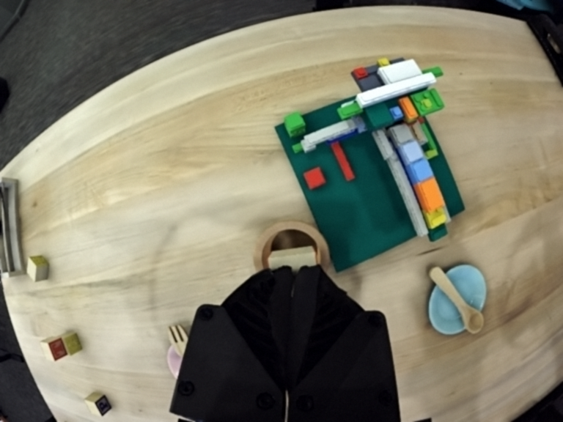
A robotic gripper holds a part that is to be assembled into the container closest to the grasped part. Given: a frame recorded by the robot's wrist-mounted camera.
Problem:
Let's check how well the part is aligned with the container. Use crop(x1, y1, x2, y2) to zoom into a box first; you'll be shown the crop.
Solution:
crop(220, 170, 360, 310)
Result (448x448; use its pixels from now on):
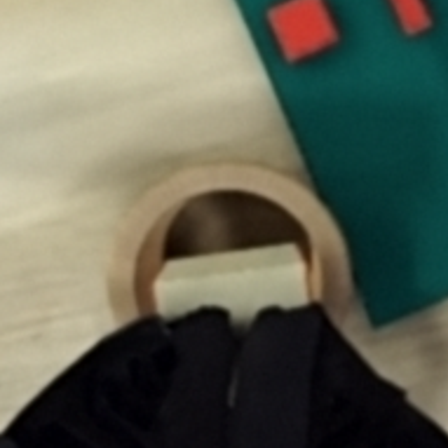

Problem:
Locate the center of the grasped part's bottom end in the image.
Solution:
(239, 314)

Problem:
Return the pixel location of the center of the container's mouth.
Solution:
(227, 283)

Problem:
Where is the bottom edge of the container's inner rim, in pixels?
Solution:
(227, 374)

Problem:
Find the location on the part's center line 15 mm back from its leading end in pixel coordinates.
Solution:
(239, 330)

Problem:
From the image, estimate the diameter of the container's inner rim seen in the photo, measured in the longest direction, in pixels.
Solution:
188

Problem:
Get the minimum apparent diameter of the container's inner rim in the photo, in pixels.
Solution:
183

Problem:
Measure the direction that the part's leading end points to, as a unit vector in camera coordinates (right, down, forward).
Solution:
[0.06, 0.01, 1.00]

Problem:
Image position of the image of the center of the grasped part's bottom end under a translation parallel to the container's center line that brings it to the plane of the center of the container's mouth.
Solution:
(241, 307)

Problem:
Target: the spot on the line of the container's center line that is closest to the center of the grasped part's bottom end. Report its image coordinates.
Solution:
(225, 289)

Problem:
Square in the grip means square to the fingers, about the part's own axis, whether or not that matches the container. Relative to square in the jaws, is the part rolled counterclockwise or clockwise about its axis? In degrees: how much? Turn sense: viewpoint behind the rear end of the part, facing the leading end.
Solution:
10° counterclockwise

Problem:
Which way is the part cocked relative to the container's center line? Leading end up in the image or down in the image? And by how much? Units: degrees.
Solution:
2° up

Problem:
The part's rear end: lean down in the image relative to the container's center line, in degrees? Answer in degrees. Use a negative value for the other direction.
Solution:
+2

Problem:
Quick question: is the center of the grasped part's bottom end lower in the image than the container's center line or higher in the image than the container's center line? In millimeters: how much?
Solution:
5.8 mm lower

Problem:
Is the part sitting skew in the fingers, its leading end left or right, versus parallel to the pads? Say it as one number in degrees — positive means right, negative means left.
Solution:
0

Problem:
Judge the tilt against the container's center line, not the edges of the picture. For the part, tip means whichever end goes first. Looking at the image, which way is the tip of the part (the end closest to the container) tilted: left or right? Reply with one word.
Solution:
left

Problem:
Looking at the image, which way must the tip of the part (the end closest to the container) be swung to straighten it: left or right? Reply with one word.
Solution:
right
